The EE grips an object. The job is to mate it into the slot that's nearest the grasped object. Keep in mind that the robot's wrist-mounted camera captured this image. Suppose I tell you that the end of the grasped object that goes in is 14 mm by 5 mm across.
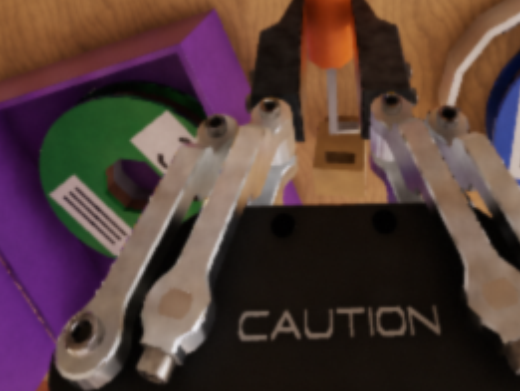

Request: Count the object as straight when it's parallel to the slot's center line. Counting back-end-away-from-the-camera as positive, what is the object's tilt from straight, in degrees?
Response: -2 degrees
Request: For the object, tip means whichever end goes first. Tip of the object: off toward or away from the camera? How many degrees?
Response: Away, 2°
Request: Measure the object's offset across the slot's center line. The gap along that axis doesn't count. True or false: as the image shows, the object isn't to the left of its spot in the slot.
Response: True
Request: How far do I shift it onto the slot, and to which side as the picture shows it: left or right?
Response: 3 mm to the left
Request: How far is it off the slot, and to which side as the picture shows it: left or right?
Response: 3 mm to the right
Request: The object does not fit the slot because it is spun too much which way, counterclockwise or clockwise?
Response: counterclockwise
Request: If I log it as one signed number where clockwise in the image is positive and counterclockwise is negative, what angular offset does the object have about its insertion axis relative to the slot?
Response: -8°
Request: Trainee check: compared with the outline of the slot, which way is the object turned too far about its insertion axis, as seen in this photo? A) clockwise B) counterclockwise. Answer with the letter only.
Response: B
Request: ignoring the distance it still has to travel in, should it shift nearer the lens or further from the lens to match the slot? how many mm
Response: further from the lens, 3 mm
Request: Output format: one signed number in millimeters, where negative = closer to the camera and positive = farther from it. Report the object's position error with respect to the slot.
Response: -3
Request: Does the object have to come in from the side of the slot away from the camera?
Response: No
